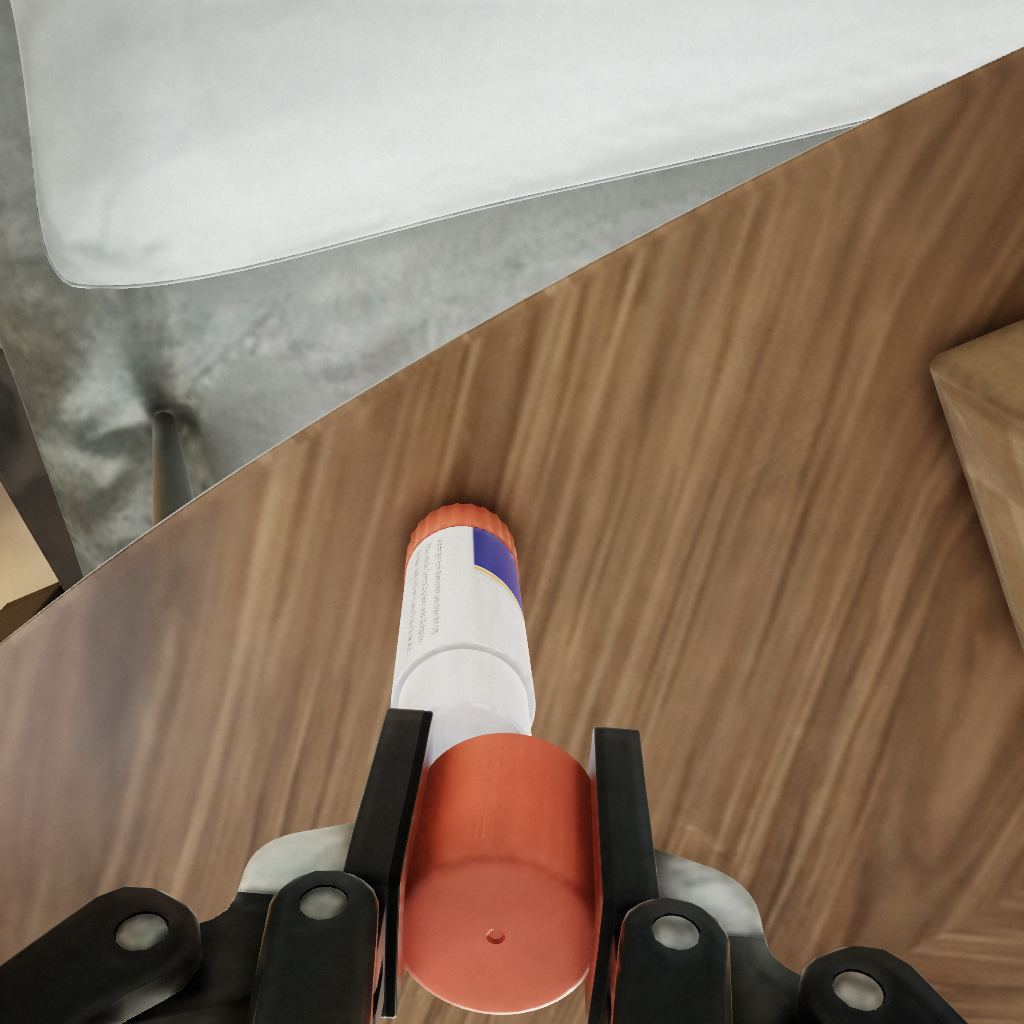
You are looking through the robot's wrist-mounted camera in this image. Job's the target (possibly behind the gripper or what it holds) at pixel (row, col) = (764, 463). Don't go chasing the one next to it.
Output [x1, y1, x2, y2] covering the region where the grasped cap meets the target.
[250, 524, 750, 1024]
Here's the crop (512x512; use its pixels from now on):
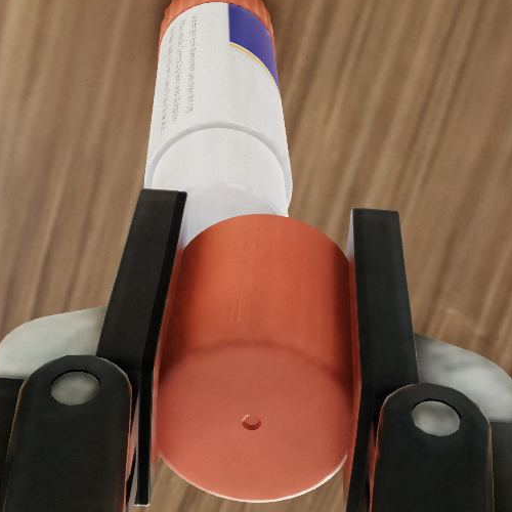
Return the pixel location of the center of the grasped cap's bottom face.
(264, 292)
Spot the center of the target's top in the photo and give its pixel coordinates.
(218, 246)
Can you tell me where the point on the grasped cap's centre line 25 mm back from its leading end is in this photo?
(251, 418)
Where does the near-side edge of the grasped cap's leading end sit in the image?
(260, 212)
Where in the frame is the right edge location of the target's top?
(291, 242)
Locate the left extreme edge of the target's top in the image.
(145, 250)
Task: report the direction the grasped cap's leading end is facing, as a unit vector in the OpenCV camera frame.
[0.06, -0.37, 0.93]
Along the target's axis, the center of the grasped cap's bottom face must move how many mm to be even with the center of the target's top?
19.0 mm
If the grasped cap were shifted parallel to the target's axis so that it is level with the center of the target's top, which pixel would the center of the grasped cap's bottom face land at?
(258, 224)
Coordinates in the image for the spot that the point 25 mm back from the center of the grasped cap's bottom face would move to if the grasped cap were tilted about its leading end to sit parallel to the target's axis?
(273, 409)
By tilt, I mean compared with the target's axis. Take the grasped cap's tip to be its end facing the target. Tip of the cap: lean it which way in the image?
Left
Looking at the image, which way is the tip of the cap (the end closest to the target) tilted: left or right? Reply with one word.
right
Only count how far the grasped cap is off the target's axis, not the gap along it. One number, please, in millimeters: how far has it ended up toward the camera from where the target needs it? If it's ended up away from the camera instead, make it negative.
+3.5 mm
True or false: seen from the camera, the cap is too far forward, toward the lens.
True
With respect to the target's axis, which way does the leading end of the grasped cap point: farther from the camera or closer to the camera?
Closer
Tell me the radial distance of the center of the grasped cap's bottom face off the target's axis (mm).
7.4 mm
